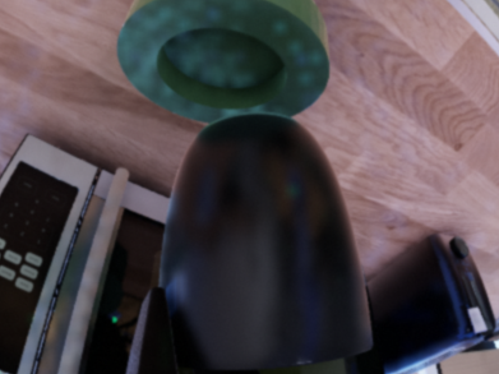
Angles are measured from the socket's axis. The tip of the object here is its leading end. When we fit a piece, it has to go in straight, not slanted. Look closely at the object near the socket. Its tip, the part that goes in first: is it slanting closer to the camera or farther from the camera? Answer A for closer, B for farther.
B

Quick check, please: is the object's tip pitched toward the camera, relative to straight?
No

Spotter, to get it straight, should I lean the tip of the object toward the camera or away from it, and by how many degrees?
Toward the camera, 5.4°

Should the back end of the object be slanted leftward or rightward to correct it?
It should be slanted leftward.

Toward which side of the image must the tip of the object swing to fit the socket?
Right

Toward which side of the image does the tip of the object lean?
Left

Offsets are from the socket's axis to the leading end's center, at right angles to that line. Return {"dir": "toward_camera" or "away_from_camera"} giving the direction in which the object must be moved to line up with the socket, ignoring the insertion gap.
{"dir": "toward_camera"}

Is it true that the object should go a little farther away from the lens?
No

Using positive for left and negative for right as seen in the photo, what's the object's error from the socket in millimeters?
-21 mm

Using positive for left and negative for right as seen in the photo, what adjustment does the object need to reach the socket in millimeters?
+21 mm

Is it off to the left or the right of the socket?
right
